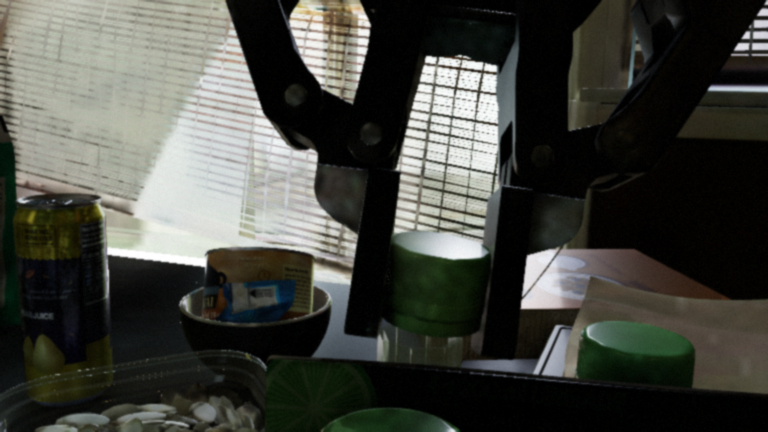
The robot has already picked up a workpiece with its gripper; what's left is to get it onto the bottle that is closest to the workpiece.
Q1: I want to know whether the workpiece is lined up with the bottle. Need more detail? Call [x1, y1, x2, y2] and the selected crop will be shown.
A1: [330, 210, 540, 420]
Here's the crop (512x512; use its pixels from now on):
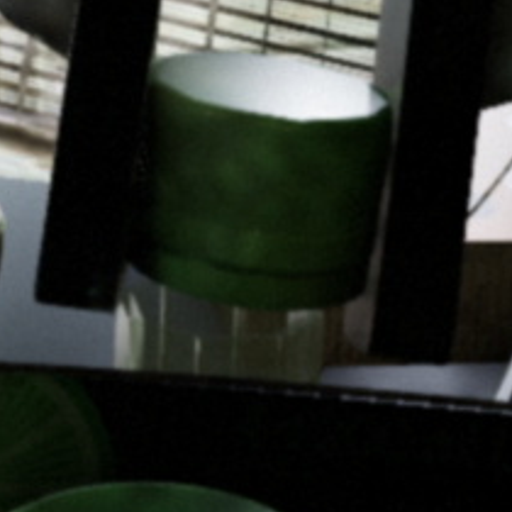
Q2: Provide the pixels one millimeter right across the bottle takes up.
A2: 10.1
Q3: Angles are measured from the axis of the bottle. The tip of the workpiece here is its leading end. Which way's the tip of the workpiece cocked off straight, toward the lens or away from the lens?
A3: Away
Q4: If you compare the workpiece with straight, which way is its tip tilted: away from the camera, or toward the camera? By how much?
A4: Away from the camera, 2 degrees
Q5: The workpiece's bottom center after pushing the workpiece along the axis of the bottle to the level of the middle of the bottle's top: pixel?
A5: (241, 312)
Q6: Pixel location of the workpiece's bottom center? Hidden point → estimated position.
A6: (243, 258)
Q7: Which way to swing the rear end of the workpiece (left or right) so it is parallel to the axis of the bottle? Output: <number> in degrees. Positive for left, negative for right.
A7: +5
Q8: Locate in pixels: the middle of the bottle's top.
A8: (218, 303)
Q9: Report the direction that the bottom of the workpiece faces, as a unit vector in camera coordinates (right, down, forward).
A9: [-0.12, 0.97, 0.22]
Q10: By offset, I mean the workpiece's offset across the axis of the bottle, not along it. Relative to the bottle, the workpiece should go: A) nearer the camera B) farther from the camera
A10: B
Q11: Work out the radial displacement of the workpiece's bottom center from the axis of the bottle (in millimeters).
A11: 3.2 mm
